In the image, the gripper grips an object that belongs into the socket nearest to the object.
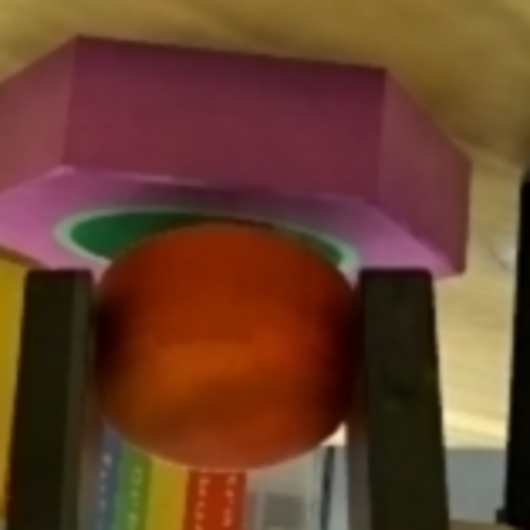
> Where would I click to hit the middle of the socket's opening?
x=205, y=249
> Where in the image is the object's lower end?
x=225, y=308
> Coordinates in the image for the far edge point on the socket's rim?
x=204, y=277
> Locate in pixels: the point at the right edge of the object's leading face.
x=356, y=317
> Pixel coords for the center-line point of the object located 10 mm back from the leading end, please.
x=221, y=381
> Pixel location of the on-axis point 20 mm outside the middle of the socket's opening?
x=191, y=403
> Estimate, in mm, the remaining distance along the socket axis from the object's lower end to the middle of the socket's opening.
11.1 mm
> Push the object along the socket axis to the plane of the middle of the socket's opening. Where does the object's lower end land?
x=234, y=213
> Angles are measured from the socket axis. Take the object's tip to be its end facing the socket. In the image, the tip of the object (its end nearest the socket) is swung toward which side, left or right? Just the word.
left
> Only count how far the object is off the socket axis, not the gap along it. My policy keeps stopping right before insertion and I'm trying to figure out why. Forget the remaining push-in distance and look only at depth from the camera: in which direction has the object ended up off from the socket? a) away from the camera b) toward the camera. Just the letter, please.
b
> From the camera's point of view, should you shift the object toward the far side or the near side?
The far side
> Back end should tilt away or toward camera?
away
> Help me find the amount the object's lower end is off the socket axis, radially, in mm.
19.7 mm
